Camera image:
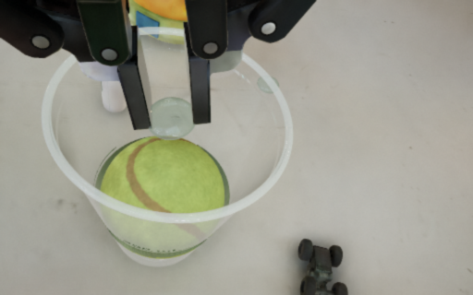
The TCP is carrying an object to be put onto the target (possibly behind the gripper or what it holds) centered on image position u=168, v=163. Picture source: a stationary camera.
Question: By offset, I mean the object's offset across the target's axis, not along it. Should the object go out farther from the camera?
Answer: No

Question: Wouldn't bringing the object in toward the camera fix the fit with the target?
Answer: Yes

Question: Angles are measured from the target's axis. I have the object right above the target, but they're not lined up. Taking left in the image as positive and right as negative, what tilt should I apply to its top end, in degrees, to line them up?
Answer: -9.7°

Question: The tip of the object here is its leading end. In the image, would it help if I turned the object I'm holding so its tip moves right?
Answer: No

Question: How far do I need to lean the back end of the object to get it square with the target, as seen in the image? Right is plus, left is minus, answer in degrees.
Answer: 9.7°

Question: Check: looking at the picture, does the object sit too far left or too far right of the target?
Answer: Too far left

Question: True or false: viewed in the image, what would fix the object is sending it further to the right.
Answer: True

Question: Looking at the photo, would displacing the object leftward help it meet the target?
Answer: No
